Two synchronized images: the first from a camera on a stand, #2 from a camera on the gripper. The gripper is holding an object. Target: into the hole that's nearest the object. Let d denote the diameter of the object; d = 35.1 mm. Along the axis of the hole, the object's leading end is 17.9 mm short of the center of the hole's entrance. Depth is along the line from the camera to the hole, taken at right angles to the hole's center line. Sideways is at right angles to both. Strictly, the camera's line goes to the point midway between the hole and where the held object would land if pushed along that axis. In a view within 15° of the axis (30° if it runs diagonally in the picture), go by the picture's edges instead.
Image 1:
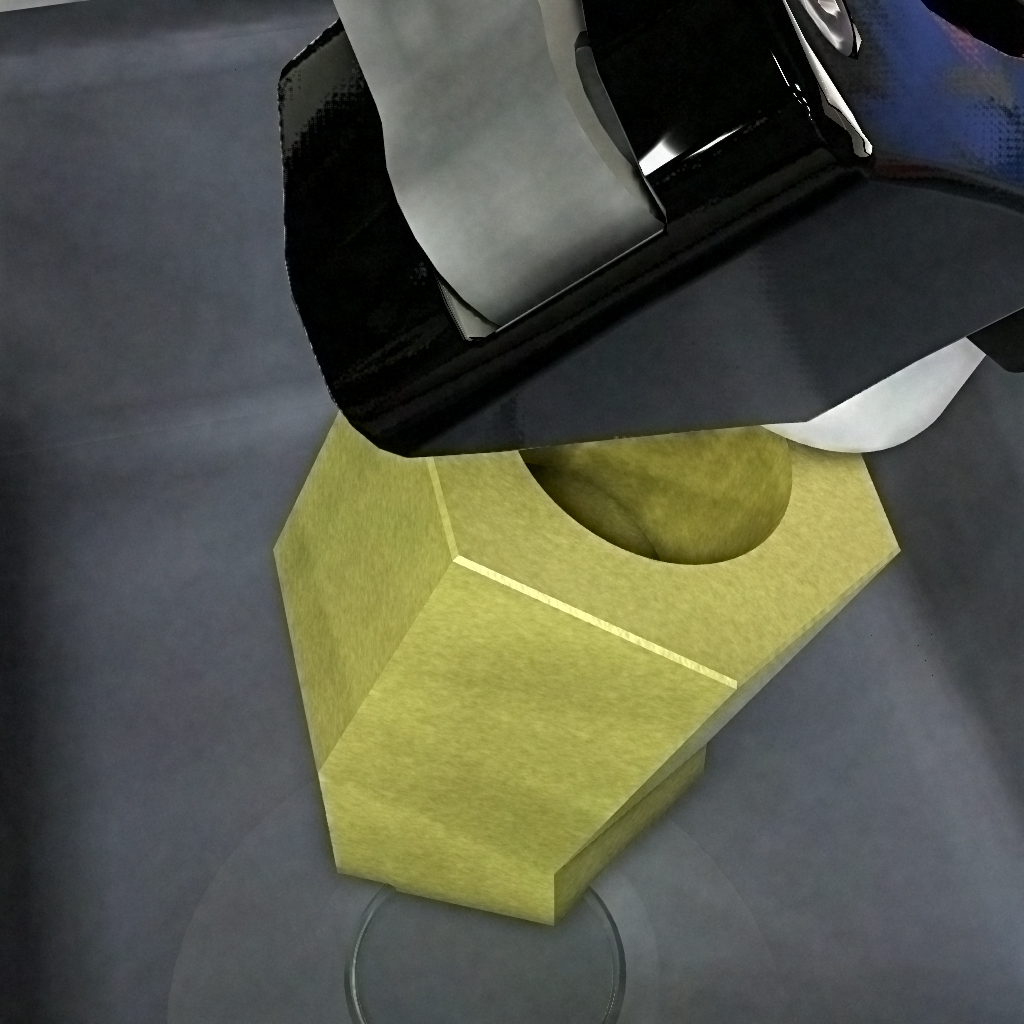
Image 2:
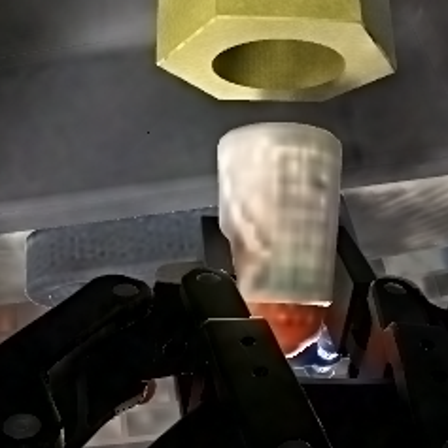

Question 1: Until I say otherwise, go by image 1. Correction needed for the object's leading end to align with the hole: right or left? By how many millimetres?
7 mm left

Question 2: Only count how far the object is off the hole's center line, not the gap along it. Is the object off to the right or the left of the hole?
It's off to the right.

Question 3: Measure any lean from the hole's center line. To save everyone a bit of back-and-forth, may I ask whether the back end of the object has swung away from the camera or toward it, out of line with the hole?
Toward

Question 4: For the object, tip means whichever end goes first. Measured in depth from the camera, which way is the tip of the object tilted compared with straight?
Away from the camera

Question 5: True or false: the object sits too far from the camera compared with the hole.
True

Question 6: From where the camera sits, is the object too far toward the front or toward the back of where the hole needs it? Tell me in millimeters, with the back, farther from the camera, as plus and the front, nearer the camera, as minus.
+9 mm

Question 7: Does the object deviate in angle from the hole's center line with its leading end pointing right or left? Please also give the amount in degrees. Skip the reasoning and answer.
1° right

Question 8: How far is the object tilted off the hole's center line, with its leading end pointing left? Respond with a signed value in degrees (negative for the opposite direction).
-1
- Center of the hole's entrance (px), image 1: (651, 429)
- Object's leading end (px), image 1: (801, 331)
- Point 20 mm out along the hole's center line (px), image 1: (729, 322)
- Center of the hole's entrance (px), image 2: (278, 66)
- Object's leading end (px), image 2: (280, 140)
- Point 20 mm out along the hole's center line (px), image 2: (280, 137)
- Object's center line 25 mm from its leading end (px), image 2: (278, 227)
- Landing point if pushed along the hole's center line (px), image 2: (278, 81)
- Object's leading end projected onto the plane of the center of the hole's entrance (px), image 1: (728, 424)

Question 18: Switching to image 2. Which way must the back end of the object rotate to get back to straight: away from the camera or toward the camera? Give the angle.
Away from the camera, 3°

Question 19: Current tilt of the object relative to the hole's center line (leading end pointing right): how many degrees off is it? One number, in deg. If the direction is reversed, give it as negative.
1
